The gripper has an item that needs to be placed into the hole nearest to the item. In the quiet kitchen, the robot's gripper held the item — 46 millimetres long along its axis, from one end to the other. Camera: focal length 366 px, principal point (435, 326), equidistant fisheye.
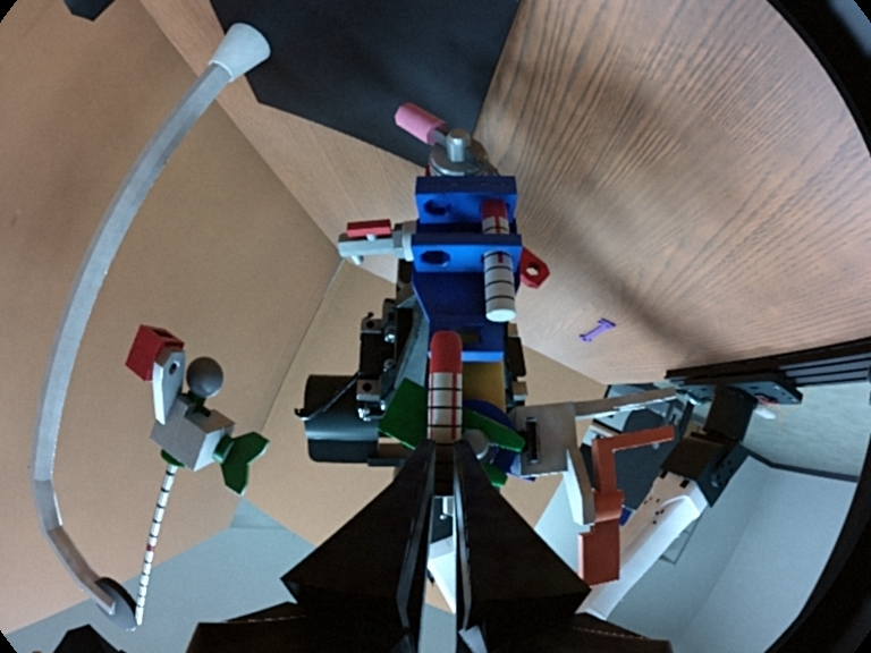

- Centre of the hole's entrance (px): (435, 258)
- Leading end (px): (446, 333)
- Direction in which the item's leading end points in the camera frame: [0.02, -0.97, 0.26]
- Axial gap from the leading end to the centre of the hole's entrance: 2.72 cm
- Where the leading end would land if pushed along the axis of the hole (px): (447, 251)
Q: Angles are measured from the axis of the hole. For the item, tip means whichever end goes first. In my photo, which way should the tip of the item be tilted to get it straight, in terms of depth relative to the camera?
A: Away from the camera
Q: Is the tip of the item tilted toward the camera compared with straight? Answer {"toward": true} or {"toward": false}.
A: {"toward": true}
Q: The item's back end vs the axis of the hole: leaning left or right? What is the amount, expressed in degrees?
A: 0°
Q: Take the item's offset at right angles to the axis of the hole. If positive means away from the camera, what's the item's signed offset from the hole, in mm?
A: -4.5 mm
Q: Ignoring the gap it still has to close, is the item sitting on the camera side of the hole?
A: Yes
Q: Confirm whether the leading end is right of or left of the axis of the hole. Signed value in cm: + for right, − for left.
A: +0.37
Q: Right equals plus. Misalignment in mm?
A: 3.7 mm
